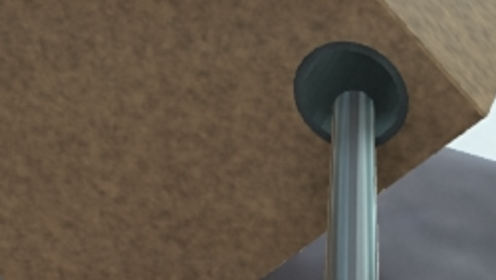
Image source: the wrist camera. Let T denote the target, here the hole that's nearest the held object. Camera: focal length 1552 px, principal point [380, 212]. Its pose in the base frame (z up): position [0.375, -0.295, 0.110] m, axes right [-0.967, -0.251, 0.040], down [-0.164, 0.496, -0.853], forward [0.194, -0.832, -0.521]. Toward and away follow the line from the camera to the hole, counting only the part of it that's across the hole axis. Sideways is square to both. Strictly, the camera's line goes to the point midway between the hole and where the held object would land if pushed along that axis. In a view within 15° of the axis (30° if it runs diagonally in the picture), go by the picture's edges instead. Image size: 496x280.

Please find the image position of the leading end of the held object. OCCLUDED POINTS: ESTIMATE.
[353, 104]
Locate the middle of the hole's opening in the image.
[350, 96]
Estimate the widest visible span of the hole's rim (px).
101 px
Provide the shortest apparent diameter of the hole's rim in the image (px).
87 px
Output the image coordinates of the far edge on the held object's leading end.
[344, 120]
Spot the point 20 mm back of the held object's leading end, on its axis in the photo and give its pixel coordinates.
[352, 210]
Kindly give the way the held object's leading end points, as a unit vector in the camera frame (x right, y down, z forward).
[-0.01, -0.51, 0.86]
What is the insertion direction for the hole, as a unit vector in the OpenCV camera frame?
[0.25, -0.50, 0.83]
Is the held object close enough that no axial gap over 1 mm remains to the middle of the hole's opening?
yes
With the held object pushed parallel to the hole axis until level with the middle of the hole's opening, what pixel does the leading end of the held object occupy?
[355, 100]
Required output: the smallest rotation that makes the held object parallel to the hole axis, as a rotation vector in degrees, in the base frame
[-1, 0, -15]
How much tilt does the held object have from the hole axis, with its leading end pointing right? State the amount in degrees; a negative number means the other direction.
-13
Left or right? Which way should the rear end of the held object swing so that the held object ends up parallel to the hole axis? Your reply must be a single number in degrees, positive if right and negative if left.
-13
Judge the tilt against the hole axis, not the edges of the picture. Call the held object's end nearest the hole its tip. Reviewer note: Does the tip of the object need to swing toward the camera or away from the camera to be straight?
The tip needs to swing 7° toward the camera.
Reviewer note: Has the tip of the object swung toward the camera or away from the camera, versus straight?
The tip has swung 7° away from the camera.
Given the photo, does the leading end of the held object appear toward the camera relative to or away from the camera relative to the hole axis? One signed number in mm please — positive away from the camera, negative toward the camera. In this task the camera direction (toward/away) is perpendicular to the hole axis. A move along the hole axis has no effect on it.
+0.1
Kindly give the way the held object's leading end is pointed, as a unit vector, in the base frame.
[0.26, -0.97, -0.01]
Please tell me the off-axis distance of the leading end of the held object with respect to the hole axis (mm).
0.7 mm
